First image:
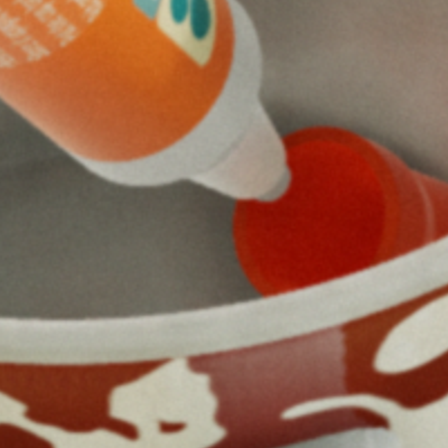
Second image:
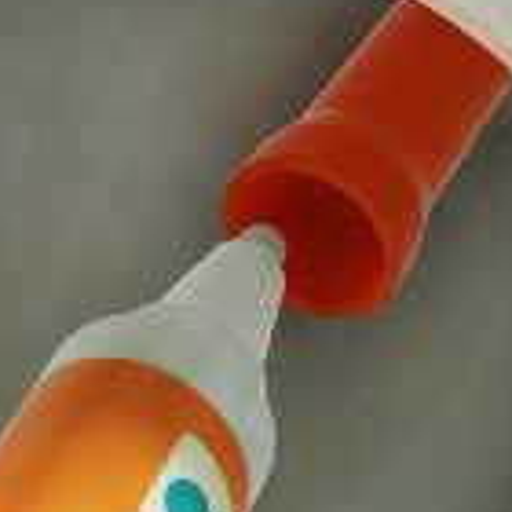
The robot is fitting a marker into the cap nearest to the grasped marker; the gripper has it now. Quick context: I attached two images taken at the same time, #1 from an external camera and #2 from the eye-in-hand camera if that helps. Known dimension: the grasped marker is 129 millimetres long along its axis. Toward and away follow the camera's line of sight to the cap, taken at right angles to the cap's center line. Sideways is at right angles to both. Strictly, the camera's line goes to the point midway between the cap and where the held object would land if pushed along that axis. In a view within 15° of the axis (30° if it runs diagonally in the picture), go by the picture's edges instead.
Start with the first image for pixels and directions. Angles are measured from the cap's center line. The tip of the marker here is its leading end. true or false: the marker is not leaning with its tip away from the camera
false

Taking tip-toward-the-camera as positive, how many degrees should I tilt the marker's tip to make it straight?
6 degrees

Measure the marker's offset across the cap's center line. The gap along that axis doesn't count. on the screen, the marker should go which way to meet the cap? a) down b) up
a

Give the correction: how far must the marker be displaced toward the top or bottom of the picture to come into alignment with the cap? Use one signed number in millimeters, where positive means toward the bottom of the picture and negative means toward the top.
+1.9 mm

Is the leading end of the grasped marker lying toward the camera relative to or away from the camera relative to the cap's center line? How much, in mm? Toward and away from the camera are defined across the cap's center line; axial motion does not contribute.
Away, 2.2 mm
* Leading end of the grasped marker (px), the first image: (272, 182)
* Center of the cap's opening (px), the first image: (314, 219)
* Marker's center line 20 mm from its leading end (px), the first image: (180, 101)
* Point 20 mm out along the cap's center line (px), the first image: (185, 183)
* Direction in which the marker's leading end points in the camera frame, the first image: [0.42, 0.30, 0.86]
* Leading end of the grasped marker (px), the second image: (266, 241)
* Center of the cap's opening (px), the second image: (309, 239)
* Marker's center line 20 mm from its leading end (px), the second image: (181, 381)
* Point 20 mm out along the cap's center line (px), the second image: (190, 402)
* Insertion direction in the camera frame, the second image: [0.46, -0.49, 0.74]
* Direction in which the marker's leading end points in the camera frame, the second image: [0.32, -0.38, 0.87]
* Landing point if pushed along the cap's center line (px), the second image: (290, 209)
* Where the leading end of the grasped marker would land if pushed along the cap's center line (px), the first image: (298, 190)
